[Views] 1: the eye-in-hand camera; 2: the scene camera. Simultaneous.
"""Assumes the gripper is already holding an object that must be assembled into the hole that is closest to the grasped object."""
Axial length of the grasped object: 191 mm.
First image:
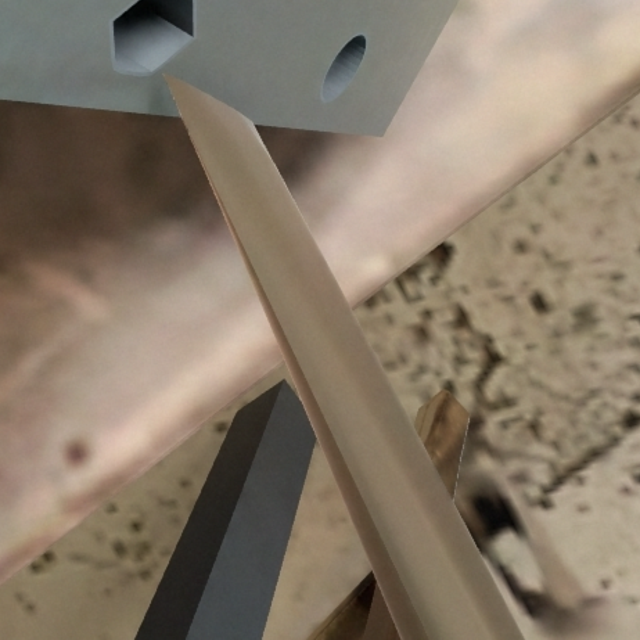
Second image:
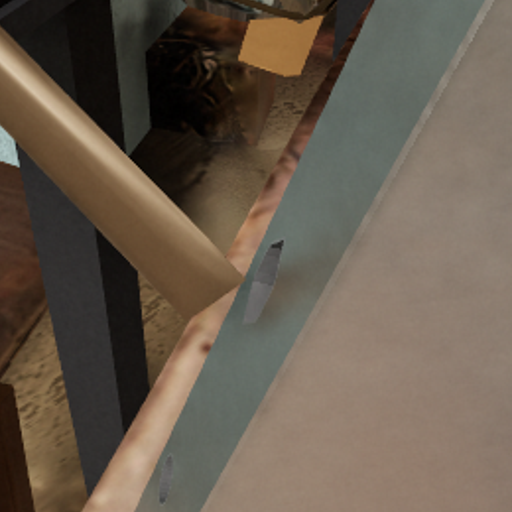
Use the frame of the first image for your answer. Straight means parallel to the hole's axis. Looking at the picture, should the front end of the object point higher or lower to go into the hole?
lower
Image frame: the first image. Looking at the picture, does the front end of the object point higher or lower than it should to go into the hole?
higher
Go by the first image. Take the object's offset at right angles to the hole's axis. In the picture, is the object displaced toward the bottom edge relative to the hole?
Yes
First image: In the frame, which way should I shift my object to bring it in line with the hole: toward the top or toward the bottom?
top
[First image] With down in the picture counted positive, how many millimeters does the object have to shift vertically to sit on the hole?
-3 mm
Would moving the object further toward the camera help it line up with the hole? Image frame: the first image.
Yes
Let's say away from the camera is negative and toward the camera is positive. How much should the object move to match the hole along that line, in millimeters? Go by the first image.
+10 mm
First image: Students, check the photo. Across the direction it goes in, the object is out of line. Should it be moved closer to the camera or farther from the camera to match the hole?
Closer
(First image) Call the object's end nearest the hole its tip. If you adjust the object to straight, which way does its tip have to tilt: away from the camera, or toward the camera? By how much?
Toward the camera, 23 degrees
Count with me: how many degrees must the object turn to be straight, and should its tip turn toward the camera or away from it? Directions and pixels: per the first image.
23 degrees, toward the camera.
